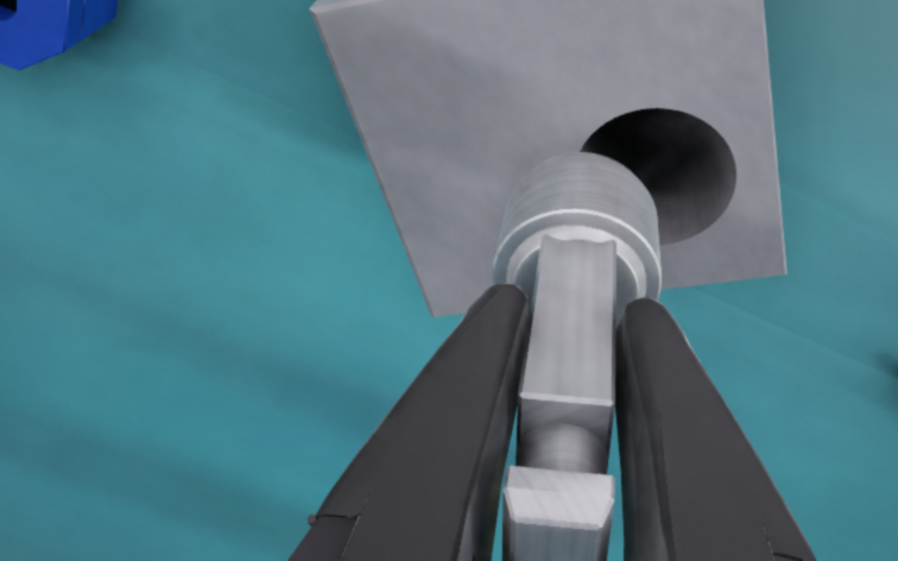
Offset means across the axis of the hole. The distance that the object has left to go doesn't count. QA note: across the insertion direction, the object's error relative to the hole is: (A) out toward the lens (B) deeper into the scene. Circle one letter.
A
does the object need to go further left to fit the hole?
no
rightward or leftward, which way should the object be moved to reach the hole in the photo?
rightward
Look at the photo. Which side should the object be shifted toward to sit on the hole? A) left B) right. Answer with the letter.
B
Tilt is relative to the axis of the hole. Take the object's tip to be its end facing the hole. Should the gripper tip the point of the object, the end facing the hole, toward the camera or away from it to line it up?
Toward the camera
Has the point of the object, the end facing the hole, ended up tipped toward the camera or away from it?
Away from it
